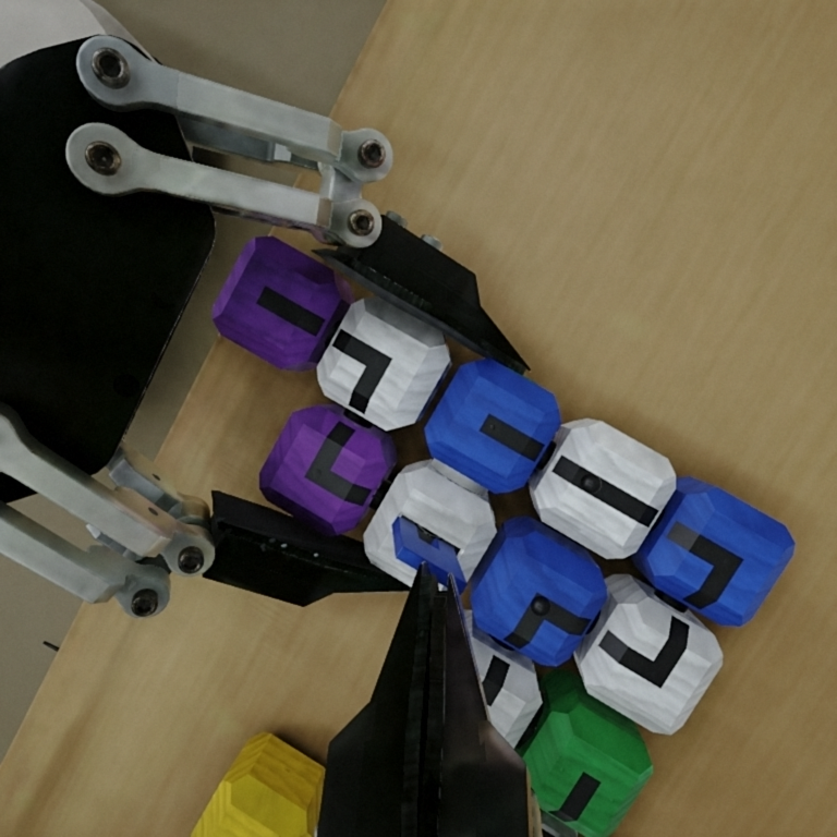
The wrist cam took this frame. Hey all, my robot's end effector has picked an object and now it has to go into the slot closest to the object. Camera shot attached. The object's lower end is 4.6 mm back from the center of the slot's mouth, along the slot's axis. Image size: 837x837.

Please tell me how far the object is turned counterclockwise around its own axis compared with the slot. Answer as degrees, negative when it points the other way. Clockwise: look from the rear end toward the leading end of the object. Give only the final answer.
-3

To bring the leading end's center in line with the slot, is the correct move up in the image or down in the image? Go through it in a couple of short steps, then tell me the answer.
Leading end at (421, 533), slot at (427, 538)
Gap along the axis ≈ 4.6 mm
Pushed straight in, it lands at (423, 528)
Its miss has a component of 10.0 px up in the image
Scale that way ≈ 4.0 px/mm
Offset = 10.0 / 4.0 = 2.5 mm
=> Down

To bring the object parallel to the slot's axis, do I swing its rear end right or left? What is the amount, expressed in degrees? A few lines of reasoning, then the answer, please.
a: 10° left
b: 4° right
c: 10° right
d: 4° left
Leading end at (421, 533)
20 mm back along its center line: (430, 566)
If it were straight, that would be at (413, 556)
The difference has a component of 17.3 px right
At about 4.85 px/mm, that's 17.3 / 4.85 = 3.6 mm
Its rear end leans asin(3.6 / 20) = 10° that way, so its leading end points left
=> a

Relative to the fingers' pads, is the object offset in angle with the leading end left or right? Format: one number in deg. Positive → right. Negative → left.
-15

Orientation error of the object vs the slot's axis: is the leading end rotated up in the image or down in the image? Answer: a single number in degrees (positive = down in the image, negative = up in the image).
-6

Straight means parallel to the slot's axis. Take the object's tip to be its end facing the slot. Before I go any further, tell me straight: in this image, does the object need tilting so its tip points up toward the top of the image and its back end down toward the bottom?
No
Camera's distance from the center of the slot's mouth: 14.6 cm
